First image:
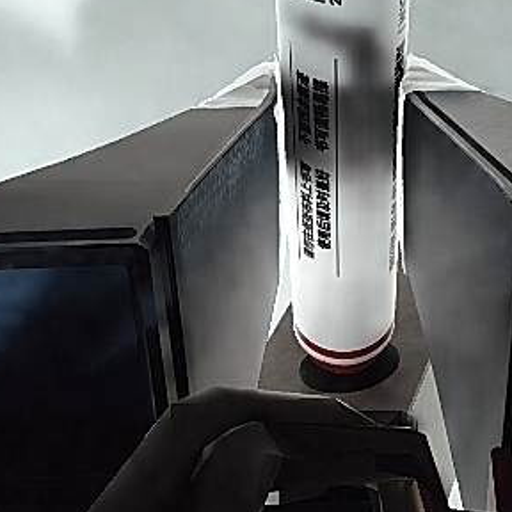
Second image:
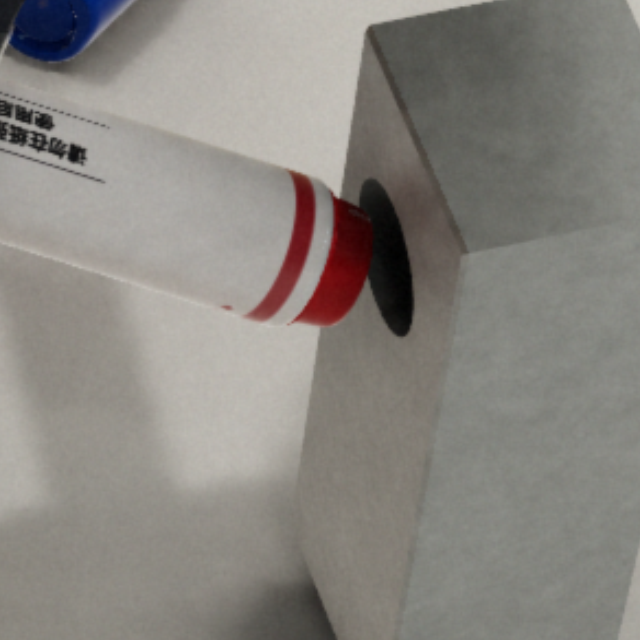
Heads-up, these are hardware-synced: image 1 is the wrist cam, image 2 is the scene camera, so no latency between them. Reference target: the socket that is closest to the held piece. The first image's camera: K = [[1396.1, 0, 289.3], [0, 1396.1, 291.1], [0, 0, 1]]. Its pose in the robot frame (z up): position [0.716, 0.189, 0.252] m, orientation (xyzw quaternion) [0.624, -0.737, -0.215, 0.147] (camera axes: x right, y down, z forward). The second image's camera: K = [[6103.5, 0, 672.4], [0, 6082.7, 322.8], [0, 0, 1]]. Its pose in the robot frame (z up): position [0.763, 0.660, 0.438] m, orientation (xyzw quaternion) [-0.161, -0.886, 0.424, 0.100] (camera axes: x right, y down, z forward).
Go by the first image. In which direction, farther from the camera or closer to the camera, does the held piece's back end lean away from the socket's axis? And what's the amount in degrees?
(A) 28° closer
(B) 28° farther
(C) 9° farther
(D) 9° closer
A
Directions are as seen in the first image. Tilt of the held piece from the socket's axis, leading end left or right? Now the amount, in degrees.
5° left
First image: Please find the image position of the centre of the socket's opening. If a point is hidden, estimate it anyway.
(349, 364)
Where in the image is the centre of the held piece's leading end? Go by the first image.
(343, 342)
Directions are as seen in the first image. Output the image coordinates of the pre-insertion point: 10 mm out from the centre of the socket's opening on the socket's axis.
(338, 310)
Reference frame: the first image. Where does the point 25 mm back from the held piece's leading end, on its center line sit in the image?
(343, 253)
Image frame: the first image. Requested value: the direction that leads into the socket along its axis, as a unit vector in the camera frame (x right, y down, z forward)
[0.18, 0.86, 0.48]
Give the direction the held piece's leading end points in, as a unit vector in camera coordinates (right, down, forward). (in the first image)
[0.03, 0.54, 0.84]
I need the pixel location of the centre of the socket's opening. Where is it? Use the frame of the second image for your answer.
(385, 257)
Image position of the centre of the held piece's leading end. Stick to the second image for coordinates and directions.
(347, 266)
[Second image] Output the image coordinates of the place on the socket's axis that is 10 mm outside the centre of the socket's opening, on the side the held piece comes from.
(290, 277)
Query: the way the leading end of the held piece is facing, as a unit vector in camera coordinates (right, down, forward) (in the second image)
[0.85, 0.27, 0.45]
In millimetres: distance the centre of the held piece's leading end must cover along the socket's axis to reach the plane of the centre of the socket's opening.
4.1 mm
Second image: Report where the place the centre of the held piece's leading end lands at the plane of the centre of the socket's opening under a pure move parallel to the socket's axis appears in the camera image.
(386, 258)
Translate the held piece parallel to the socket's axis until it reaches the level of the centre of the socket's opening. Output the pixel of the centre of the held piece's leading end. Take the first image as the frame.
(347, 364)
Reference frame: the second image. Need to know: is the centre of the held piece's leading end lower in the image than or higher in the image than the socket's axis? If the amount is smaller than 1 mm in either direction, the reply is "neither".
neither
